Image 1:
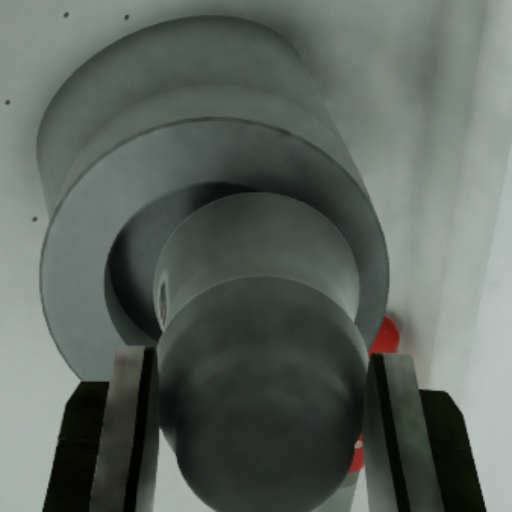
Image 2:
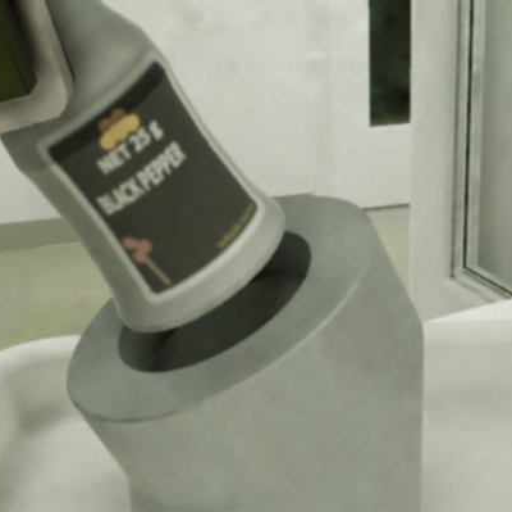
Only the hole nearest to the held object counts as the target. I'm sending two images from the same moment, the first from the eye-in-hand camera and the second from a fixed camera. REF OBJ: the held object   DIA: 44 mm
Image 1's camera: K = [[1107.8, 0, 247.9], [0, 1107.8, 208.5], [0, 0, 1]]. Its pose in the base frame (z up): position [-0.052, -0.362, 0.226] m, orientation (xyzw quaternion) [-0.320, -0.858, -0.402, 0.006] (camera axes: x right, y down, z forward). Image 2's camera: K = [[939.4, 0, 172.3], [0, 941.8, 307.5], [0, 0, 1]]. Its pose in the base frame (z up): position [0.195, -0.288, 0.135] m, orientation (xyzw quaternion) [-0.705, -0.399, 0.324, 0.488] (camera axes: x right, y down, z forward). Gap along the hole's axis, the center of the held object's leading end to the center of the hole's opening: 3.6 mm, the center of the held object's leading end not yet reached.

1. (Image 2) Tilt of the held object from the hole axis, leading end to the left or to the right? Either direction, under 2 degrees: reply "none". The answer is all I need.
Right
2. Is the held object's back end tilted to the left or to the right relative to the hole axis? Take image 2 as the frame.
Left
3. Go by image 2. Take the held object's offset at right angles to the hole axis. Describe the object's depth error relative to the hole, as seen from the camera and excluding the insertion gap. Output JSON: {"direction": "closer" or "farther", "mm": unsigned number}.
{"direction": "farther", "mm": 8.6}
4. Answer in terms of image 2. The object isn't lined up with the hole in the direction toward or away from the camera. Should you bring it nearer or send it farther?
Nearer
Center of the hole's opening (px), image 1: x=215, y=286
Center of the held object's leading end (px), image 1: x=256, y=289
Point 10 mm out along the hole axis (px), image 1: x=215, y=306
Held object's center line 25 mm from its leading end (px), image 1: x=258, y=336
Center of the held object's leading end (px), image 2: x=203, y=266
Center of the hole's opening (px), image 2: x=211, y=297
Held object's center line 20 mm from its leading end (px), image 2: x=154, y=199
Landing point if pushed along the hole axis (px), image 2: x=210, y=278
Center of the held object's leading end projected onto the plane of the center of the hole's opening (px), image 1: x=255, y=282
